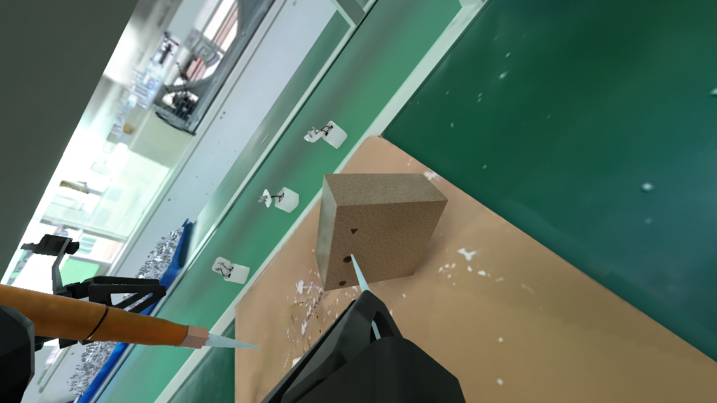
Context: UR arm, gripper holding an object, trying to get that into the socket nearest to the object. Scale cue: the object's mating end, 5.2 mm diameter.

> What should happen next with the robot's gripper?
Shift the object 3.7 mm to the left and 7.1 mm further from the camera. Then slide it straight in.
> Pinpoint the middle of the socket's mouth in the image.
(347, 259)
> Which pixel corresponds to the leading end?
(351, 254)
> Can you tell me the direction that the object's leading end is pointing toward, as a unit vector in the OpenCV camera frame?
[-0.31, -0.58, 0.75]
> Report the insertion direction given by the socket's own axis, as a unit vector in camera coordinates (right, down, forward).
[-0.31, -0.58, 0.75]
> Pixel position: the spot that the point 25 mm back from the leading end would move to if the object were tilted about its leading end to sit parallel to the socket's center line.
(363, 286)
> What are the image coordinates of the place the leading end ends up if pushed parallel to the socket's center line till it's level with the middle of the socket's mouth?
(350, 251)
